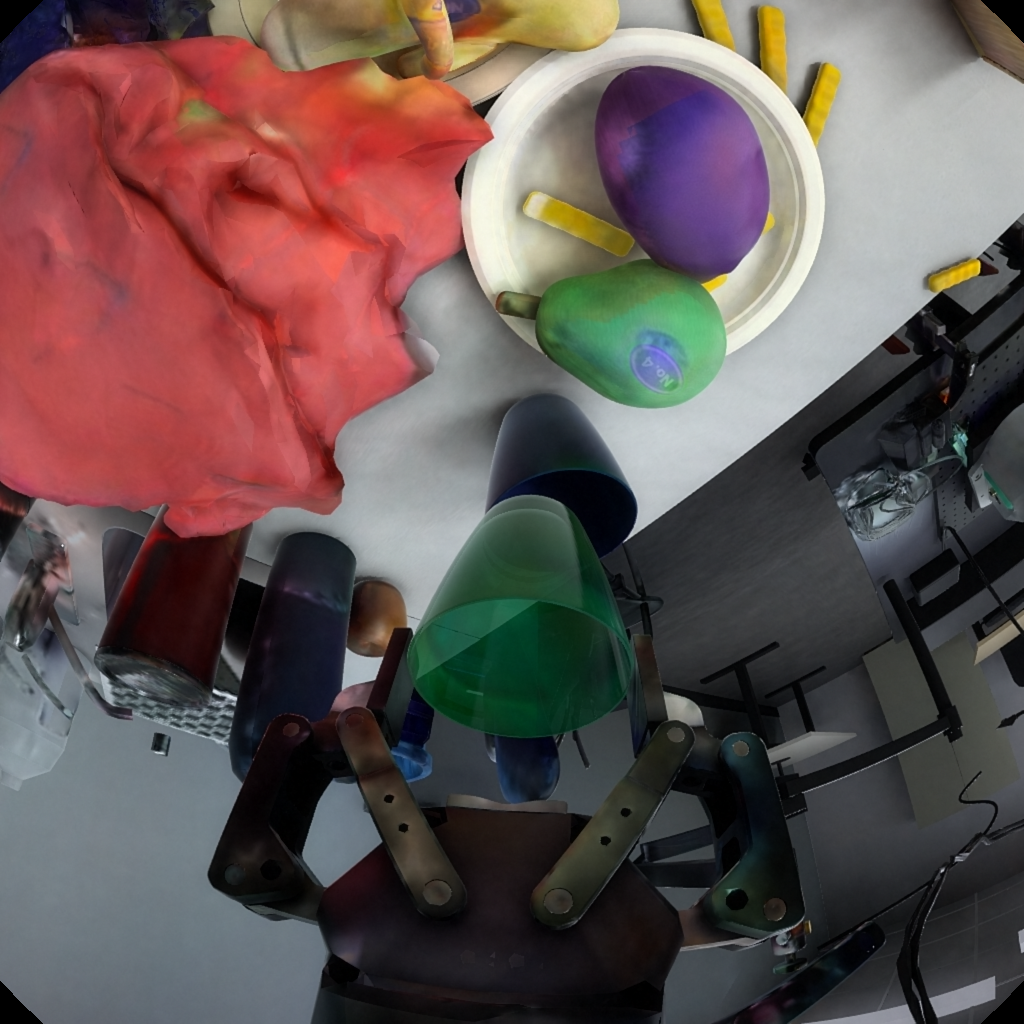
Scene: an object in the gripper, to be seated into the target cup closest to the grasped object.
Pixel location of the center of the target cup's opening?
(562, 525)

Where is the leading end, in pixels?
(530, 540)

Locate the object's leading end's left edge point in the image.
(477, 545)

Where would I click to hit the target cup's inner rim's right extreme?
(635, 513)

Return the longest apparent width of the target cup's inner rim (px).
150

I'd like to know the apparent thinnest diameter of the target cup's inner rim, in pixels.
96

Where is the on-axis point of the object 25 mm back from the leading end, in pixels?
(529, 574)

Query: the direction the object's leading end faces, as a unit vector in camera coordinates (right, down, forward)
[0.06, -0.54, 0.84]

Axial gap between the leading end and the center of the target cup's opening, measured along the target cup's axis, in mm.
12 mm

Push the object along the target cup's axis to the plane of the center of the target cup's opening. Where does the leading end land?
(528, 520)

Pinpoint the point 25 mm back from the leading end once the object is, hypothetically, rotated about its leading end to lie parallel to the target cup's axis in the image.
(536, 584)

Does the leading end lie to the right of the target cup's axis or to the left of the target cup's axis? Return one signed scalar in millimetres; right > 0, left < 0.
-16

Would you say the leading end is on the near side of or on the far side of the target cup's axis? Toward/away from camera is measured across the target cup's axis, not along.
Near side

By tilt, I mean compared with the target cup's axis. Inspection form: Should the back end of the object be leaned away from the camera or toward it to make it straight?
The back end should be leaned 16.6° away from the camera.
